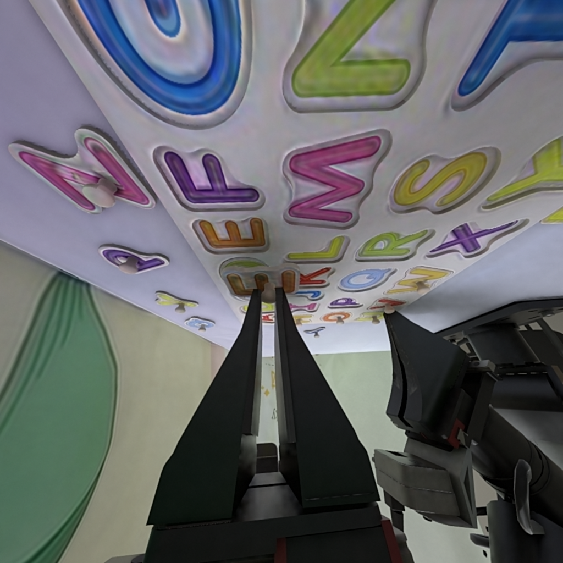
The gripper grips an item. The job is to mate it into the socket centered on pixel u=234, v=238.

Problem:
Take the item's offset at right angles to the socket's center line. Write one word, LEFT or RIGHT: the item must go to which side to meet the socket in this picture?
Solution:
LEFT
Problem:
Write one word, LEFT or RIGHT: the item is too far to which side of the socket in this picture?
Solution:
RIGHT
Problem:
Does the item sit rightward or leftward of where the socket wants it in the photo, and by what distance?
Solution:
Rightward, 20 mm
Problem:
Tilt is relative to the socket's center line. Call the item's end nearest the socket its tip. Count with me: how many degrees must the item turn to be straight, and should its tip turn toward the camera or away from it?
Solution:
2.9 degrees, toward the camera.
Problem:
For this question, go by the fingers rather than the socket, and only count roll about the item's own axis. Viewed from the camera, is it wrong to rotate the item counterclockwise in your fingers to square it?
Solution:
Yes
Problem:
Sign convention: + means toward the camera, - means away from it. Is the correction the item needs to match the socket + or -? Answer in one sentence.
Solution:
The correction is +.
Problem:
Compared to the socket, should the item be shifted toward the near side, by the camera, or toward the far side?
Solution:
Toward the near side, 4 mm.
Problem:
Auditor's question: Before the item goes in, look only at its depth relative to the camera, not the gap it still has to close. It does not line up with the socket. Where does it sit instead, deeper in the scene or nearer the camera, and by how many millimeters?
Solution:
Deeper in the scene, 4 mm
